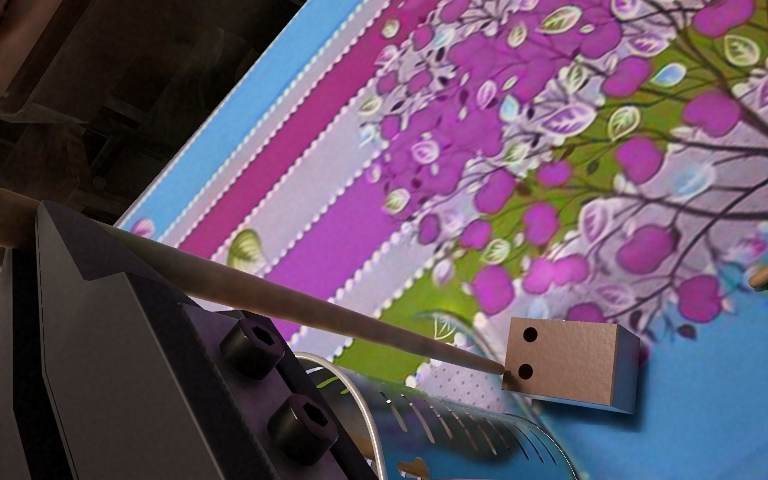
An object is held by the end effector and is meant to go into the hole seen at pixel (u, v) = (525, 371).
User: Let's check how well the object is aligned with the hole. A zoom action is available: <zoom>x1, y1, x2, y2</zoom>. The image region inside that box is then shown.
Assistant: <zoom>450, 310, 550, 410</zoom>
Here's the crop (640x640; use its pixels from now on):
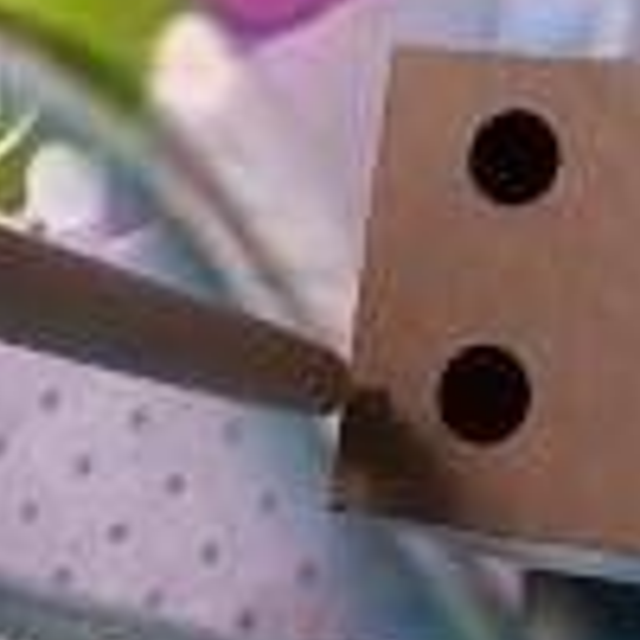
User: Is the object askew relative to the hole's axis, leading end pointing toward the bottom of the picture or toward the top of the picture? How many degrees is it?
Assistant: 1° up
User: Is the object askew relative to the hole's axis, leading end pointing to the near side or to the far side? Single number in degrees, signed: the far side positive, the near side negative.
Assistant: +11
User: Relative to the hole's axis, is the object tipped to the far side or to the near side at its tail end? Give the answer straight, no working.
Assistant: Near side
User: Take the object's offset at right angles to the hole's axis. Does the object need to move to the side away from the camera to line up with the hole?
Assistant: No
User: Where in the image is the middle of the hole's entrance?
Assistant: (483,394)
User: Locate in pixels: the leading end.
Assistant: (325,384)
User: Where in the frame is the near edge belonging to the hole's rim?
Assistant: (529,410)
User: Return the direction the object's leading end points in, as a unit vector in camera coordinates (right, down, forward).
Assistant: [0.46, 0.27, 0.85]
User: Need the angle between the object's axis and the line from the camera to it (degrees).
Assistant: 17
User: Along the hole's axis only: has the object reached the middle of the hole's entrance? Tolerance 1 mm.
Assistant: No
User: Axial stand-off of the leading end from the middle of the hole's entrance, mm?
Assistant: 3.6 mm
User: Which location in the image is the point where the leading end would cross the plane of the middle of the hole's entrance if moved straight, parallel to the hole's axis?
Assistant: (350,393)
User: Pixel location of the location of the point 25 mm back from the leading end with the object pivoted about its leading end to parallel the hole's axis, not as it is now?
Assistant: (141,320)
